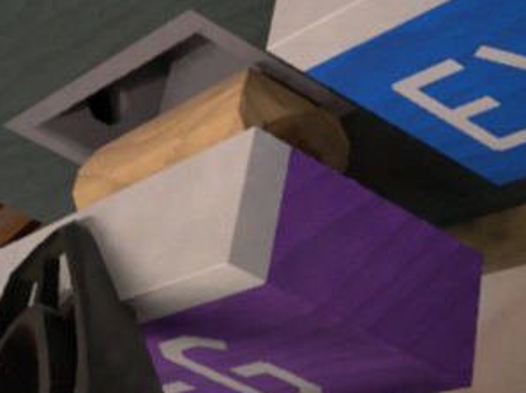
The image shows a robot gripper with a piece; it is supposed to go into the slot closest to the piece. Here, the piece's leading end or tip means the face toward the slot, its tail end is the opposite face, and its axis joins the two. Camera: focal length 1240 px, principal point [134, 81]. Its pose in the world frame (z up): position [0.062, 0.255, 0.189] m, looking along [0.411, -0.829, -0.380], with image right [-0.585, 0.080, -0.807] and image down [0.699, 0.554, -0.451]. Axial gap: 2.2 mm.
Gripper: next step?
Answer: Shift the piece 6.6 mm left and 2.0 mm away from the camera. Then guide it straight in.

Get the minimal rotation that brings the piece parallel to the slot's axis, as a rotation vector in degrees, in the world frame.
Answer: [-1, 0, -1]

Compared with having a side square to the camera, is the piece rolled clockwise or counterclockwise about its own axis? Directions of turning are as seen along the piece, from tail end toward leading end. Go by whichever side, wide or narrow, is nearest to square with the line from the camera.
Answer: Clockwise

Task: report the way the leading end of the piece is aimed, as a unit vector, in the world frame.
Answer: [-0.50, -0.86, 0.00]

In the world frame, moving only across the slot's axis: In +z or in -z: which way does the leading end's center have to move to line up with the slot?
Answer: +z
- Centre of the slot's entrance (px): [166, 117]
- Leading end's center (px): [210, 134]
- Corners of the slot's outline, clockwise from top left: [35, 128], [195, 34], [317, 104], [143, 182]
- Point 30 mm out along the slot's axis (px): [118, 313]
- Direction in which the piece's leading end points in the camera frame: [0.22, -0.83, 0.51]
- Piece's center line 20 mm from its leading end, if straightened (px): [181, 265]
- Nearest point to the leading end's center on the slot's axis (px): [163, 130]
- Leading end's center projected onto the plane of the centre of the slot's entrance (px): [213, 121]
